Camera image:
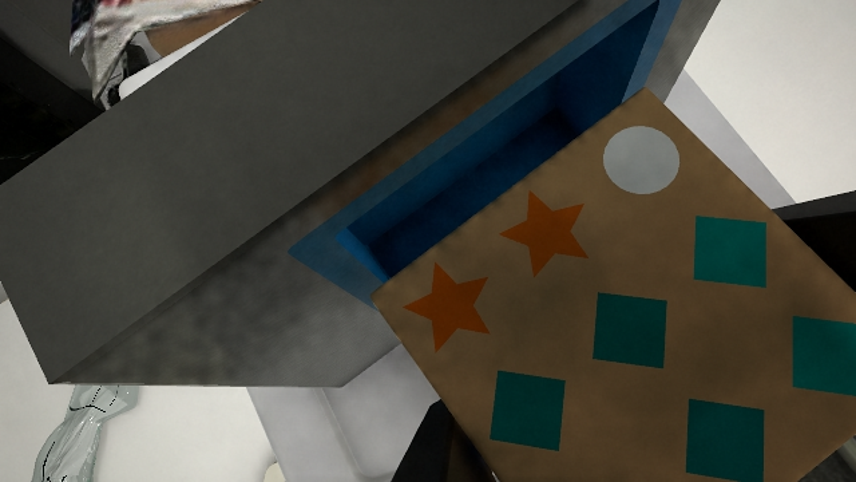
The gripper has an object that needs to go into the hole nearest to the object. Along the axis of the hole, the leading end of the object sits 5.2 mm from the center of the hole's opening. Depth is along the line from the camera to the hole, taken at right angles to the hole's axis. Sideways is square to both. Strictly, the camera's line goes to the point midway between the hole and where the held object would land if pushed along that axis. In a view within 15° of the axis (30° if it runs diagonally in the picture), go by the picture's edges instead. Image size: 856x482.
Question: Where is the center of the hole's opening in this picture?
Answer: [502, 186]
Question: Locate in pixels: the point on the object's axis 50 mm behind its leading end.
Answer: [673, 434]
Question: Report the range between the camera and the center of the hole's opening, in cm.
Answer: 11.2 cm
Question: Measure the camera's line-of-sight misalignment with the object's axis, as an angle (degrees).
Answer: 78 degrees
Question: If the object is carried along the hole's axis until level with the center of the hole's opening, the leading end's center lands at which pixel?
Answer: [492, 213]
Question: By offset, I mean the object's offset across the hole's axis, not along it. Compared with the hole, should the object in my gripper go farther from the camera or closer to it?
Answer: It should go closer to the camera.
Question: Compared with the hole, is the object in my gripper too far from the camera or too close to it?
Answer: It's too far from the camera.
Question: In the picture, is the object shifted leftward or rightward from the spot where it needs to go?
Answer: It's shifted leftward.
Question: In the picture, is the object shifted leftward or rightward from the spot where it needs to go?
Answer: It's shifted leftward.
